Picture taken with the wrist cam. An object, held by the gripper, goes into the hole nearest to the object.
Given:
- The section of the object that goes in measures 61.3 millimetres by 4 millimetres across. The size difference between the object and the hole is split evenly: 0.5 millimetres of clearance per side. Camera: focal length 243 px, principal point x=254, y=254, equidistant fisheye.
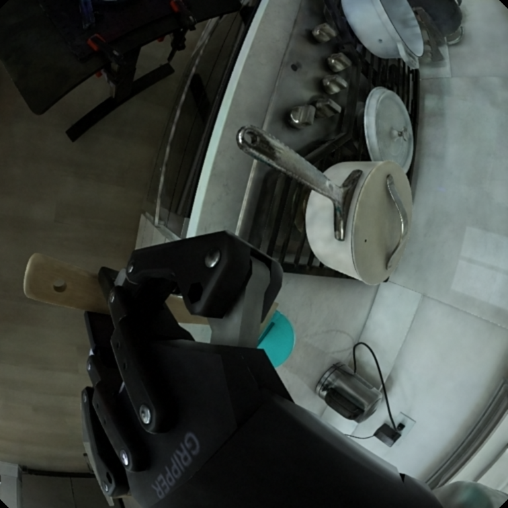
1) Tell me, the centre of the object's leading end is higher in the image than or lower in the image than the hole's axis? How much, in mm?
Higher, 26.4 mm
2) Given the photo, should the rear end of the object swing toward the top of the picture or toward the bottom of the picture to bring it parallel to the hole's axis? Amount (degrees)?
Down, 1.1 degrees
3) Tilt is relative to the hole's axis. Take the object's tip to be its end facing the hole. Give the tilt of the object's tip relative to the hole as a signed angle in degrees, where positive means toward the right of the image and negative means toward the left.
+14.7°
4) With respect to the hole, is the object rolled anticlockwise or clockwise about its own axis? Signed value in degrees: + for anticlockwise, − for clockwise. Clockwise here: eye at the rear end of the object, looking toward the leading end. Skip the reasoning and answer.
3.8
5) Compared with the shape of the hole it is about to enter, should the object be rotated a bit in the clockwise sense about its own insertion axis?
Yes
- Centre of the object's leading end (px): x=268, y=321
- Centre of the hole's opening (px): x=261, y=339
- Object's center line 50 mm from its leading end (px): x=252, y=319
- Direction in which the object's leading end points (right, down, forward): [0.46, 0.28, 0.84]
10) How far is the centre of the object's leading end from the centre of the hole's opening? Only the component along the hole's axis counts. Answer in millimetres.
Unclear when looking along the axis: probably 0 to 29 mm. A side view would settle it.
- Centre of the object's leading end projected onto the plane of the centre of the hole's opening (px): x=270, y=321
